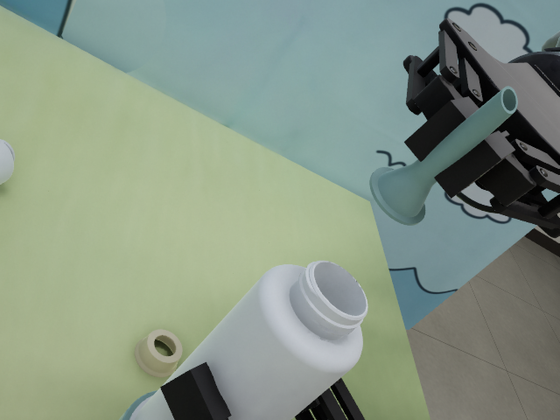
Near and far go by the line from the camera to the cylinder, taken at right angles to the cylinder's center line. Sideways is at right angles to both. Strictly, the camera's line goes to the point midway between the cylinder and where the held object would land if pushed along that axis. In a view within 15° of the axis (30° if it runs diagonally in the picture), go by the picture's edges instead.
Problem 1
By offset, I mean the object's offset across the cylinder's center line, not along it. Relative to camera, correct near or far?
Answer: Near

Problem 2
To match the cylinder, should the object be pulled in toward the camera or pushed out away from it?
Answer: Pulled in

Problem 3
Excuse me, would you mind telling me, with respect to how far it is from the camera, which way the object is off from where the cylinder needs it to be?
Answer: Too far from the camera

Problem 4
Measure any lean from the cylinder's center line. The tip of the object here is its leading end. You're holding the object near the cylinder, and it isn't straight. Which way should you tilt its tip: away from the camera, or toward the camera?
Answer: toward

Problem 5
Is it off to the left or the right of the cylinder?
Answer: left
